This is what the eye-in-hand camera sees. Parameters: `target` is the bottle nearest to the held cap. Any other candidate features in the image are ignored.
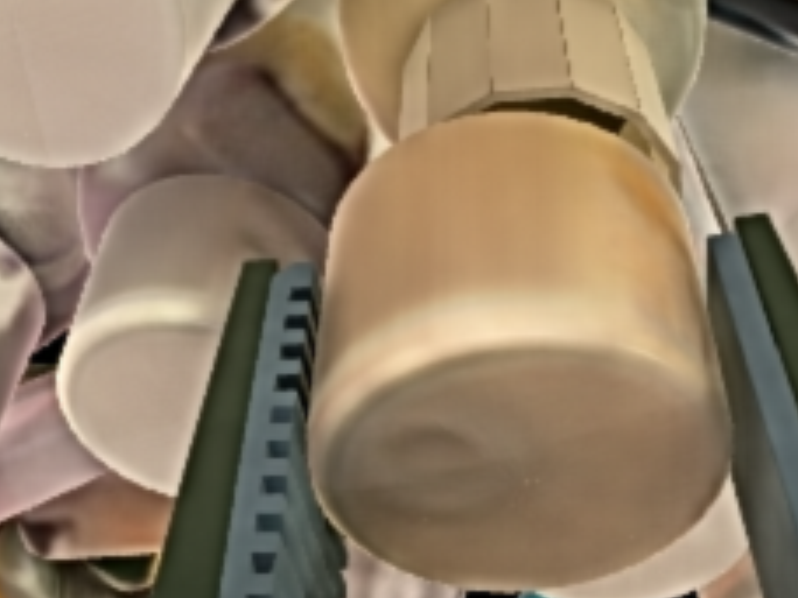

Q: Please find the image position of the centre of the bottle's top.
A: (540, 208)
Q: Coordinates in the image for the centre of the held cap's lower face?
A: (510, 258)
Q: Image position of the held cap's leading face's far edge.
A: (523, 382)
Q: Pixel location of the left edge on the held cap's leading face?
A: (331, 268)
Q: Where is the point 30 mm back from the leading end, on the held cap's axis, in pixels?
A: (526, 462)
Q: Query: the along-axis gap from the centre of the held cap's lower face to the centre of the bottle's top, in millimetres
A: 9.4 mm
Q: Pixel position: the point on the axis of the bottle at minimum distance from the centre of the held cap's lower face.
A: (546, 258)
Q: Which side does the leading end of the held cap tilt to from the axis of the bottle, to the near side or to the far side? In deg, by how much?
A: 0°
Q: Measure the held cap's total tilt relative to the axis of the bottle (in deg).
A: 0°
